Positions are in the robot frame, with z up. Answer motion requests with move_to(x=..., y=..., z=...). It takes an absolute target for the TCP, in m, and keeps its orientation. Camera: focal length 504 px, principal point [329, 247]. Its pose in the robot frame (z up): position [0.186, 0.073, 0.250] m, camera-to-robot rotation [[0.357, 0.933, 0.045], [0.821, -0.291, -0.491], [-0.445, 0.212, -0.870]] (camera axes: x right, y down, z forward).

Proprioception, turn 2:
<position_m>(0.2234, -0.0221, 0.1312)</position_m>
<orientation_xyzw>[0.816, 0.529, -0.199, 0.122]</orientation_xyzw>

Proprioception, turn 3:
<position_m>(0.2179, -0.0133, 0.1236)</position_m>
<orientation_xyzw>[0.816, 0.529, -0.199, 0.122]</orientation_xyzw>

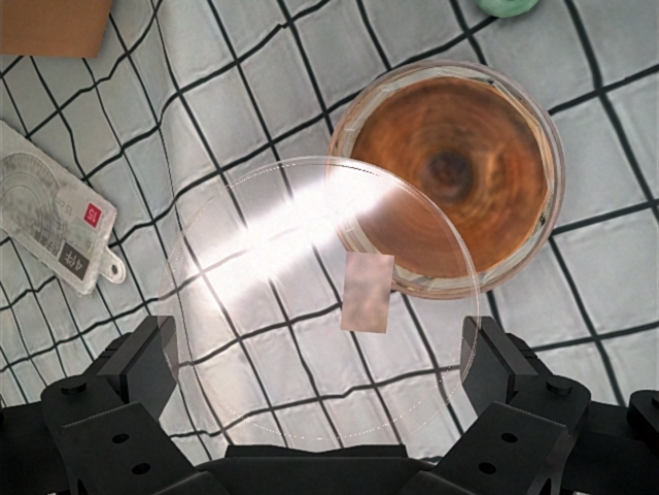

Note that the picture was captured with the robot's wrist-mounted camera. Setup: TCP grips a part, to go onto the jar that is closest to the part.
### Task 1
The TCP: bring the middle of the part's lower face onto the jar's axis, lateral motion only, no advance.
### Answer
move_to(x=0.1967, y=0.0134, z=0.1236)
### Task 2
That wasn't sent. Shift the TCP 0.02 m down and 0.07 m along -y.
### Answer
move_to(x=0.2179, y=-0.0833, z=0.1036)
